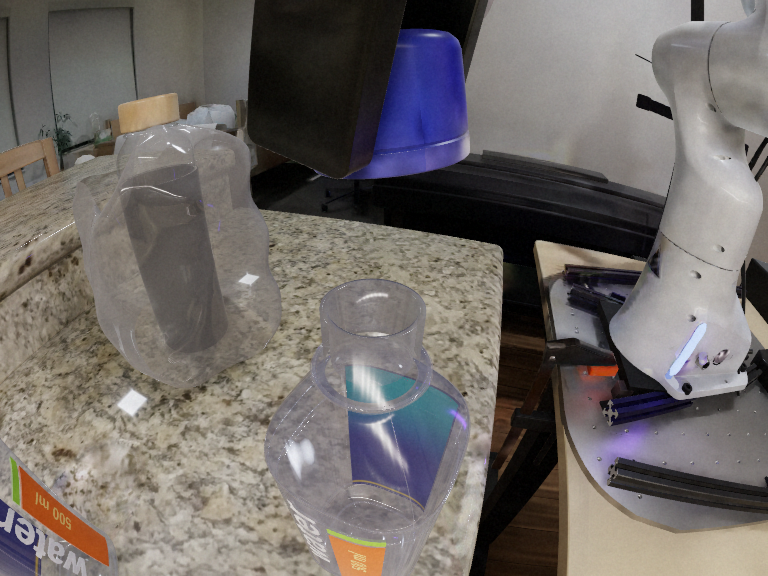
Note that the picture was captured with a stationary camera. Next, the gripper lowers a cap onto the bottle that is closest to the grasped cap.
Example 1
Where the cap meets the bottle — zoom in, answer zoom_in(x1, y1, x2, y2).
zoom_in(190, 0, 550, 360)
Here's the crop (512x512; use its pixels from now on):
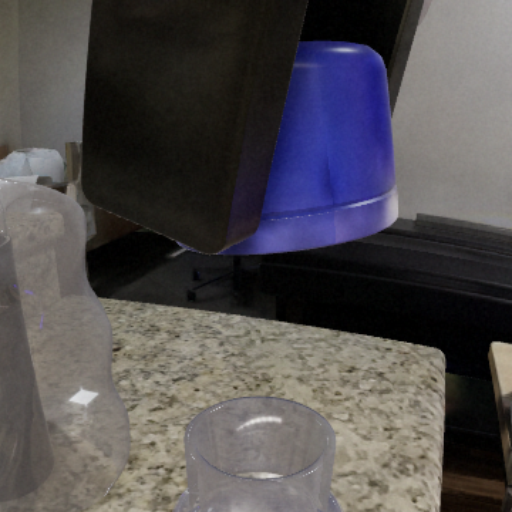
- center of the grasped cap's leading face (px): x=285, y=220
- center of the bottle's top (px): x=260, y=435
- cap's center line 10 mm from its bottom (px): x=277, y=150
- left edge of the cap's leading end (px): x=177, y=235
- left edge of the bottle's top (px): x=183, y=432
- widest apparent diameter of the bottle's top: 153 px
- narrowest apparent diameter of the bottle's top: 90 px
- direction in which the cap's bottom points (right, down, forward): [0.12, 0.81, 0.57]
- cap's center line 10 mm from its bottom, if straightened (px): x=289, y=149
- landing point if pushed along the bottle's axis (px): x=276, y=429
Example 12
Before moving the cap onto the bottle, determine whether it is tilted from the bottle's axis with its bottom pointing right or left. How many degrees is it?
right, 9.0°
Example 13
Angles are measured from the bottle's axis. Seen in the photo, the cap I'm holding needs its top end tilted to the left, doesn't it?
No
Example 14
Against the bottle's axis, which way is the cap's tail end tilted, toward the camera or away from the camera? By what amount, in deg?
toward, 2.1°
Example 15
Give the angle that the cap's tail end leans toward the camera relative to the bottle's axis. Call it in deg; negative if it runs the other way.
2.1
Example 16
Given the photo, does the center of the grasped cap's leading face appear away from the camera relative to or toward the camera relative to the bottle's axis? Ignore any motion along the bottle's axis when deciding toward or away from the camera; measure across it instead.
away
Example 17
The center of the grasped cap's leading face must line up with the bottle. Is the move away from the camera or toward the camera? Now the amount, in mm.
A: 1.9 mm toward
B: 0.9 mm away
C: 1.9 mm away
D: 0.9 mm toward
A
